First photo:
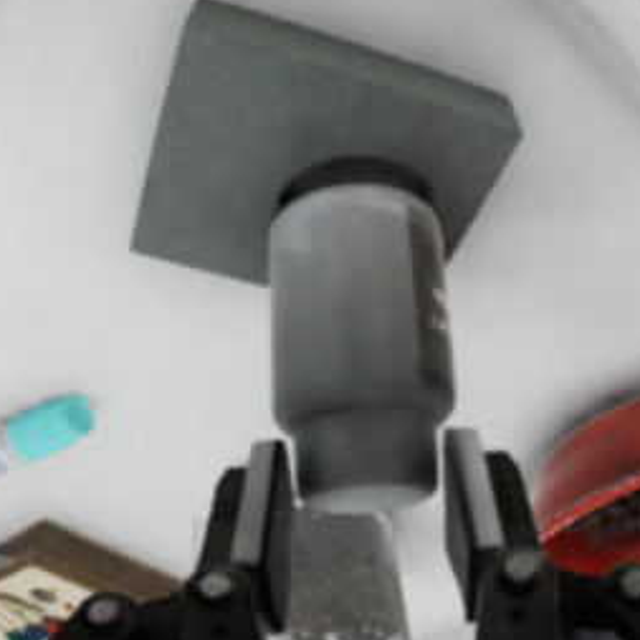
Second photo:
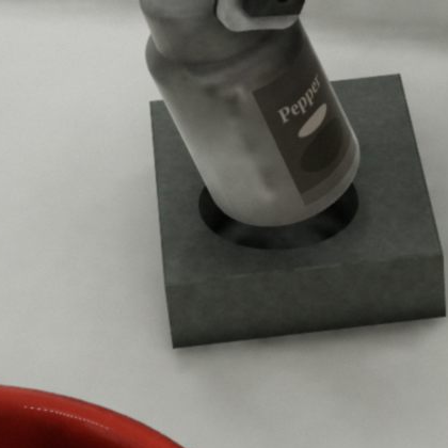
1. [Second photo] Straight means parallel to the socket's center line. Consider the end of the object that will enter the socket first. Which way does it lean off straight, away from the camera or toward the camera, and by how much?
Away from the camera, 7°

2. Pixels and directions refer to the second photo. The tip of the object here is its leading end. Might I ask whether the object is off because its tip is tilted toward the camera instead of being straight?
No

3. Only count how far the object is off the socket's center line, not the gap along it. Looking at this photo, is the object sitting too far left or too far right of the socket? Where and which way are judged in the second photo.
It's sitting too far right.

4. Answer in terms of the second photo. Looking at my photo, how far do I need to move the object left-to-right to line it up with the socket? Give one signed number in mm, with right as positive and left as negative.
-2.8 mm

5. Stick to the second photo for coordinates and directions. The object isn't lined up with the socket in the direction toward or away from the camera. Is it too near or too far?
Too far

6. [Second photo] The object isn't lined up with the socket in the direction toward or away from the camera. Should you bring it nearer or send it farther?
Nearer

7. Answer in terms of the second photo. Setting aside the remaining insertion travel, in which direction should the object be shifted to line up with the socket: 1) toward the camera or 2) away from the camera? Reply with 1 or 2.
1

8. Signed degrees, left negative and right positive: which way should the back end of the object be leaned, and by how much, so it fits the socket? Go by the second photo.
+14°

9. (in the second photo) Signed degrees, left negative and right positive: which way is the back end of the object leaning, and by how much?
-14°

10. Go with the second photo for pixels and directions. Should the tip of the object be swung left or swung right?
It should be swung left.
